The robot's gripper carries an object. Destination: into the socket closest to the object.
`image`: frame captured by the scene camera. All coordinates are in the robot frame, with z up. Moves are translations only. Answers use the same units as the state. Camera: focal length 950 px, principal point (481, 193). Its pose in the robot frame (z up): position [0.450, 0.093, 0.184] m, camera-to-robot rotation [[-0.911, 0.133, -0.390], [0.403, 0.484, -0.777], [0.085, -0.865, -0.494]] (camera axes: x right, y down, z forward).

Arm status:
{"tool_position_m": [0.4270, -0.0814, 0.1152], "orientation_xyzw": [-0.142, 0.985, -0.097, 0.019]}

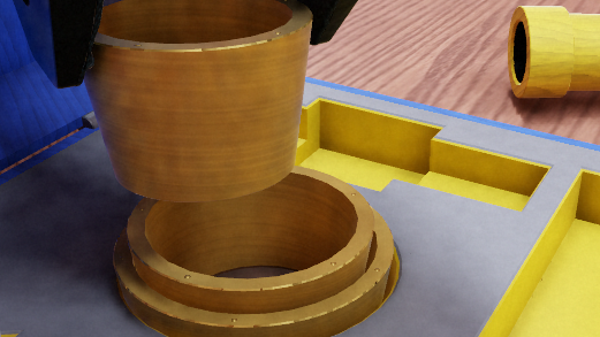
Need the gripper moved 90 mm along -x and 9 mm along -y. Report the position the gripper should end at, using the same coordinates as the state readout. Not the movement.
[0.3370, -0.0904, 0.1152]
